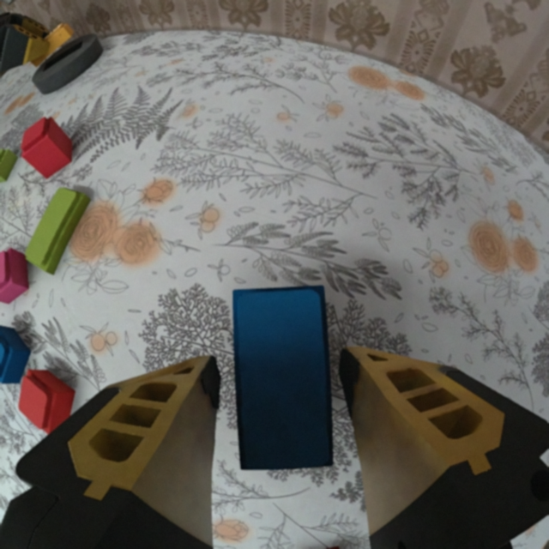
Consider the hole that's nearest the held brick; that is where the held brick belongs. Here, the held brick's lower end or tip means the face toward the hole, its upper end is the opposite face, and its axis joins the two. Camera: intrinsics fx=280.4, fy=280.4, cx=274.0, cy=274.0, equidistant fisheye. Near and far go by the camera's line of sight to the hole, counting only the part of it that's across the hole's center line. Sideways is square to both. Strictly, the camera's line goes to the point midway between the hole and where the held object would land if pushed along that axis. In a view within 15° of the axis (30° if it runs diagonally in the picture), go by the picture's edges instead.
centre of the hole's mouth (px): [62, 55]
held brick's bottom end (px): [55, 49]
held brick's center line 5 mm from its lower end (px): [52, 46]
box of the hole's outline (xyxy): [42, 40, 82, 72]
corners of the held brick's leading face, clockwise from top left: [40, 61], [74, 31], [71, 36], [36, 68]
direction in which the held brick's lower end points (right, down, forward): [0.22, 0.26, 0.94]
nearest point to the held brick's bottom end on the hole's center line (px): [57, 46]
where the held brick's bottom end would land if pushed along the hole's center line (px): [60, 58]

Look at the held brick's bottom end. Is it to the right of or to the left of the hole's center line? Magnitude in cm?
left, 0.42 cm

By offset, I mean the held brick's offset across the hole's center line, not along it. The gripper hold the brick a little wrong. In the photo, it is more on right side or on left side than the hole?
Left side

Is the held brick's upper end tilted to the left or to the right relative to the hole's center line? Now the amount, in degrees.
left, 8.7 degrees

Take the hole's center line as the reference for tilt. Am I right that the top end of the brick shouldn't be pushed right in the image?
No

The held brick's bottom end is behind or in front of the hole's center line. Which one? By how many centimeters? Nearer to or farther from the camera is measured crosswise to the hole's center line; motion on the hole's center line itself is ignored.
Unclear from this view: probably between 2.30 cm in front and 0.40 cm behind. A closer look or another angle would help.
